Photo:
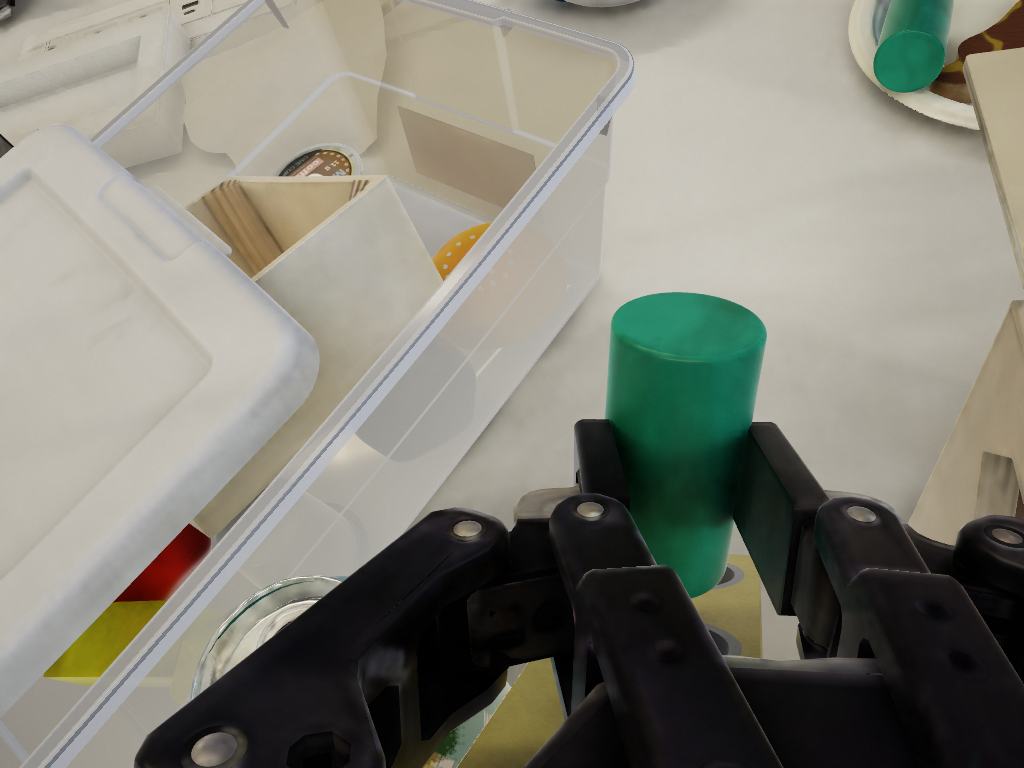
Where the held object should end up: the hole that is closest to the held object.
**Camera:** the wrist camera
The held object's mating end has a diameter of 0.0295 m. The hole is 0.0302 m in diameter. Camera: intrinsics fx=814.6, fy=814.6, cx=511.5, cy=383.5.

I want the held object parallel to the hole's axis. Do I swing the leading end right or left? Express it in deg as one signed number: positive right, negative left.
+6

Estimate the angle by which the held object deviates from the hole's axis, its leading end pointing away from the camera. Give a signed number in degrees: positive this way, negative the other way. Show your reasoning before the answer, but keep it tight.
If it were straight, the held object would be seen about 75° from end-on
It's seen about 48° from end-on
Its back end leans 75 - 48 = 27° towards the camera, so its leading end points away from the camera
=> +27

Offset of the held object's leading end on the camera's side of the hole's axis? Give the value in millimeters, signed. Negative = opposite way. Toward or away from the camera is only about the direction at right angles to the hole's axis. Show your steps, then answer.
Leading end at (660, 556), hole at (659, 643)
Gap along the axis ≈ 18.5 mm
Pushed straight in, it lands at (662, 635)
Its miss has a component of 8.6 px away from the camera
Scale that way ≈ 1.62 px/mm
Offset = 8.6 / 1.62 = 5.3 mm
=> -5.3

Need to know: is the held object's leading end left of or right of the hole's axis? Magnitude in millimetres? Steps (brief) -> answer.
Leading end at (660, 556), hole at (659, 643)
Gap along the axis ≈ 18.5 mm
Pushed straight in, it lands at (662, 635)
Its miss has a component of 3.1 px right
Scale that way ≈ 4.48 px/mm
Offset = 3.1 / 4.48 = 0.7 mm
=> Right, 0.7 mm
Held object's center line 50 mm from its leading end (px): (681, 365)
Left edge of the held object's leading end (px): (595, 550)
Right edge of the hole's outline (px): (729, 646)
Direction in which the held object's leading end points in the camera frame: [0.01, 0.86, 0.51]
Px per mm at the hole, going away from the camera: 1.7
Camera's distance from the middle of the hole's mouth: 19.4 cm
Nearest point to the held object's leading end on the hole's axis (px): (657, 562)
